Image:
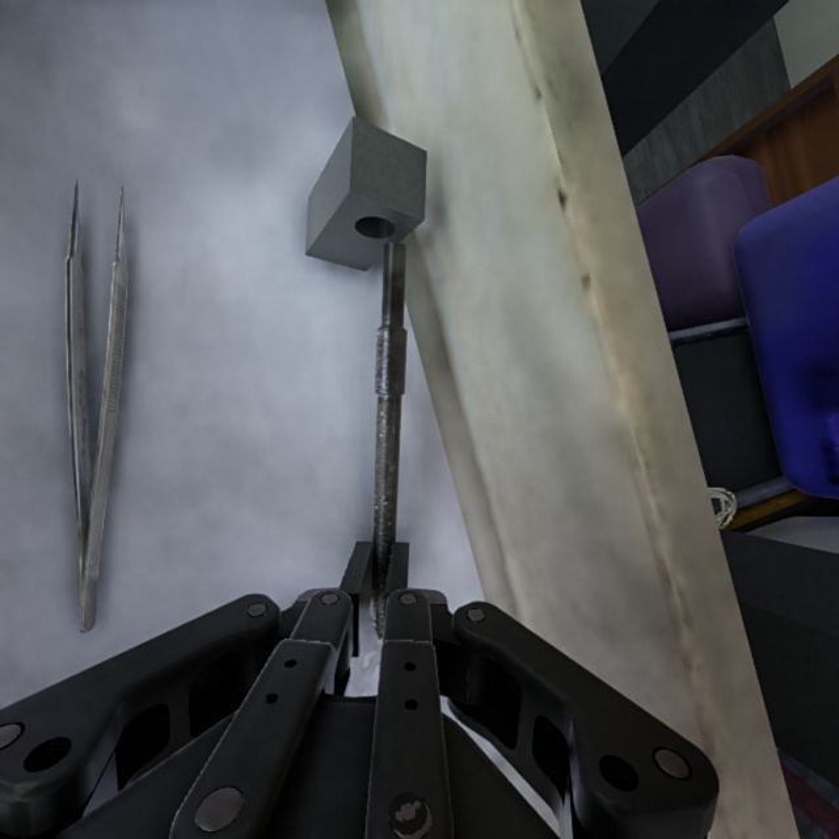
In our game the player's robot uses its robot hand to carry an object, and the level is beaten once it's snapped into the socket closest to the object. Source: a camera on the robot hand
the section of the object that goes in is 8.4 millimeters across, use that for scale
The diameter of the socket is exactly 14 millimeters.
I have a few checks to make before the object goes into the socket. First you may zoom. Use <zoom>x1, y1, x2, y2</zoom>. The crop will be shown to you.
<zoom>320, 190, 460, 330</zoom>
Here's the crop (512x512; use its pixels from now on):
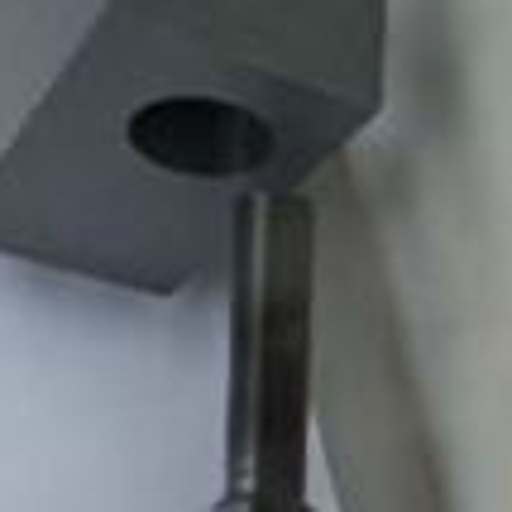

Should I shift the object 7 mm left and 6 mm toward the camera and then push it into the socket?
No. Swing the object's rear end 8° toward the camera, pivoting on its leading end. Then make that move, and slide it straight in.
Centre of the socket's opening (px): (201, 138)
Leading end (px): (275, 205)
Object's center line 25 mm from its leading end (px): (265, 460)
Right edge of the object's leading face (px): (318, 208)
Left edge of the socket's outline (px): (126, 132)
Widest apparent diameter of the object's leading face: 84 px
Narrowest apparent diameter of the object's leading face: 29 px
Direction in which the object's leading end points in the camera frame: [0.05, -1.00, -0.08]
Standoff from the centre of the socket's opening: 3 mm
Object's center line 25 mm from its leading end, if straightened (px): (266, 451)
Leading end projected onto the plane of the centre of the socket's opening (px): (276, 177)
